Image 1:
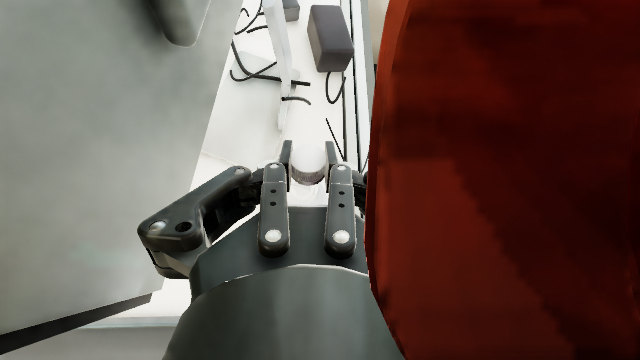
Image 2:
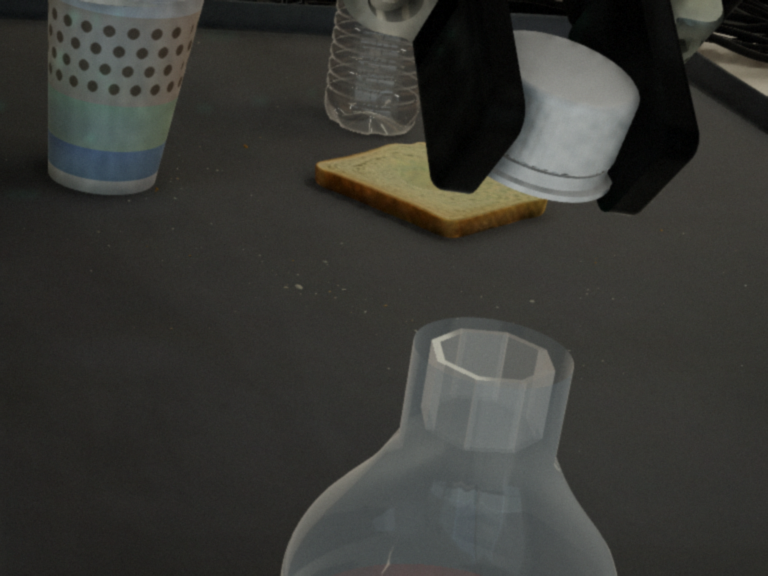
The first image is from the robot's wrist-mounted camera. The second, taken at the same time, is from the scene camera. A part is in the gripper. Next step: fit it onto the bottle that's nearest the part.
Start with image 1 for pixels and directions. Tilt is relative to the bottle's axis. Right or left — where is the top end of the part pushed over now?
It is pushed over to the left.

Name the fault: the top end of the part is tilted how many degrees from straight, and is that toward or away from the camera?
10.1 degrees away from the camera

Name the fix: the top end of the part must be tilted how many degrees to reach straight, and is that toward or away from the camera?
10.1 degrees toward the camera
